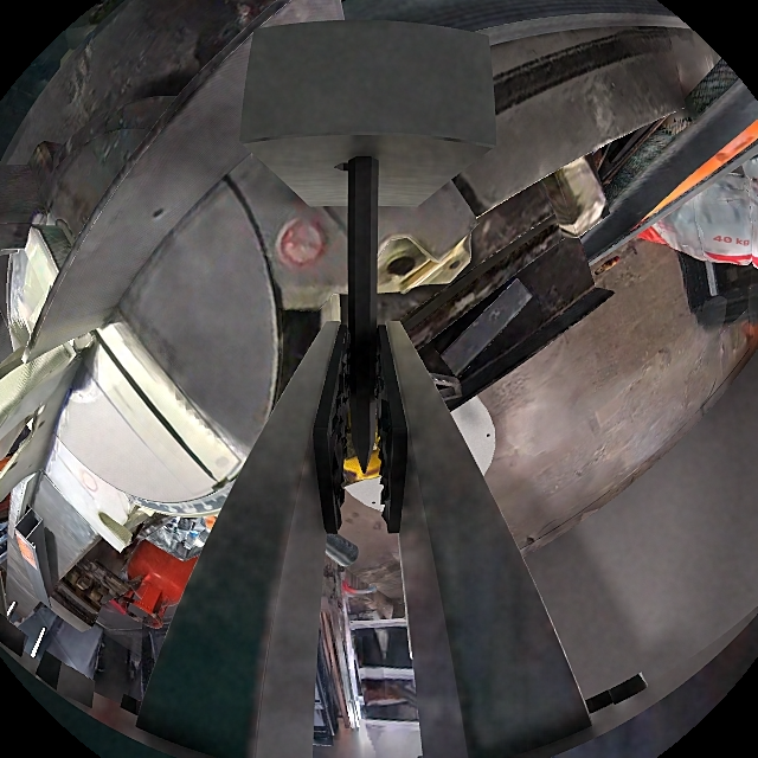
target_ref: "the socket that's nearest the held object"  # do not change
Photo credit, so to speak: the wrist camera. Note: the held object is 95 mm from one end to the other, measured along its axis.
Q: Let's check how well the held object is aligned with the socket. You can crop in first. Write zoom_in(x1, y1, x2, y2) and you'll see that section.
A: zoom_in(300, 100, 460, 260)
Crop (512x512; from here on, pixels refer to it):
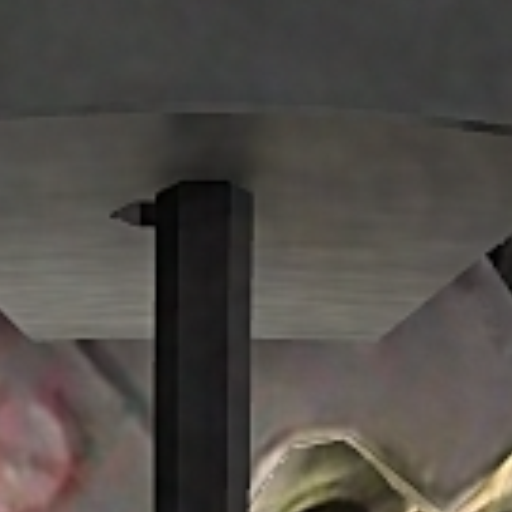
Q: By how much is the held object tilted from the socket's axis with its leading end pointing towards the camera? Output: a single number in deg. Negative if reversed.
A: 1
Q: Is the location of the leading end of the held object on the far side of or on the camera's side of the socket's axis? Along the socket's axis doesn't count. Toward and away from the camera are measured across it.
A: Camera's side
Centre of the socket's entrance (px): [165, 214]
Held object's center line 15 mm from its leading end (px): [202, 362]
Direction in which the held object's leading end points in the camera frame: [0.01, -0.92, -0.39]
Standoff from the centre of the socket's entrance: 0 mm
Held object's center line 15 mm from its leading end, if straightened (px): [201, 361]
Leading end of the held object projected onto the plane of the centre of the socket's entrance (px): [204, 186]
